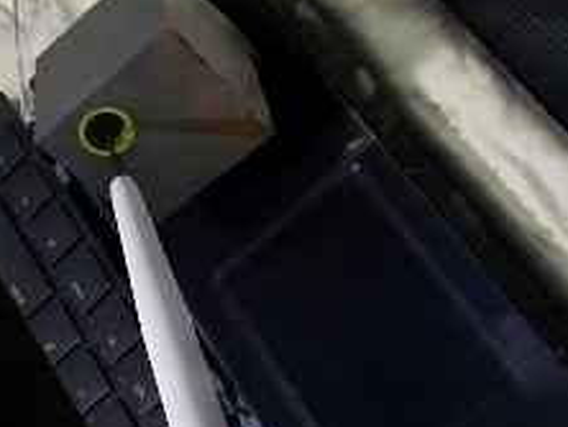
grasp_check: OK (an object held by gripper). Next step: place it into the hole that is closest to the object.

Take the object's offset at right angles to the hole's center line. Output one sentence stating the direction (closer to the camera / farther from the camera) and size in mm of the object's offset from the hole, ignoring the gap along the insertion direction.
The object is 2 mm closer to the camera.

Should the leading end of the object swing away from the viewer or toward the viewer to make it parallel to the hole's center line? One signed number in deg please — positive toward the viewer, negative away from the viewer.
-9

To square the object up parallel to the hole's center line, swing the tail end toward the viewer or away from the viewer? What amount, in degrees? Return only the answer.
toward, 9 degrees
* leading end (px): (105, 129)
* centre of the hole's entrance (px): (106, 131)
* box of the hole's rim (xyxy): [83, 112, 128, 150]
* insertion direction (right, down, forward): [-0.11, -0.69, 0.72]
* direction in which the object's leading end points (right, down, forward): [-0.25, -0.76, 0.59]
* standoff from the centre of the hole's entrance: 0.2 cm
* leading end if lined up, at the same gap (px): (106, 135)
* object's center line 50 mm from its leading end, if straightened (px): (117, 263)
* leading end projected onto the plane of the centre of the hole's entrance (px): (104, 126)
